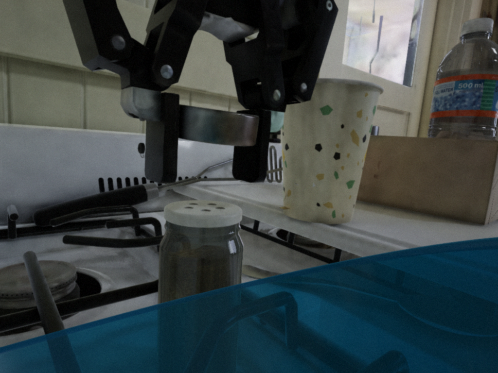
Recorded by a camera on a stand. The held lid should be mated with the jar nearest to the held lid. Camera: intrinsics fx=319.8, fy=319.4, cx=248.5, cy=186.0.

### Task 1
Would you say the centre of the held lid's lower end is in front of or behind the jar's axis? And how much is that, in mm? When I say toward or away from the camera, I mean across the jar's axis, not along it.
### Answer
Hard to tell from this view: somewhere between 7 mm in front and 4 mm behind. A closer look or another angle would help.
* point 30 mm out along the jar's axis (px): (206, 147)
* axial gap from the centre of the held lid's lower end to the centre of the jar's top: 34 mm
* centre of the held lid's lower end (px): (210, 138)
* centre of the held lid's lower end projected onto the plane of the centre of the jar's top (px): (207, 208)
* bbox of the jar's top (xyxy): [164, 199, 241, 215]
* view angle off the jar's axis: 78.2°
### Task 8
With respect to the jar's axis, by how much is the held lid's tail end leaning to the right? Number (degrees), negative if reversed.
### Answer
3.7
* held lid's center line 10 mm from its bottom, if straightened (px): (211, 117)
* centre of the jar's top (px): (203, 206)
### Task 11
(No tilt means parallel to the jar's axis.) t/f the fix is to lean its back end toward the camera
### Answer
false
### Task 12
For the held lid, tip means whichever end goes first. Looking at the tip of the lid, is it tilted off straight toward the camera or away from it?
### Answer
Away
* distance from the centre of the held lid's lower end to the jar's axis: 4 mm
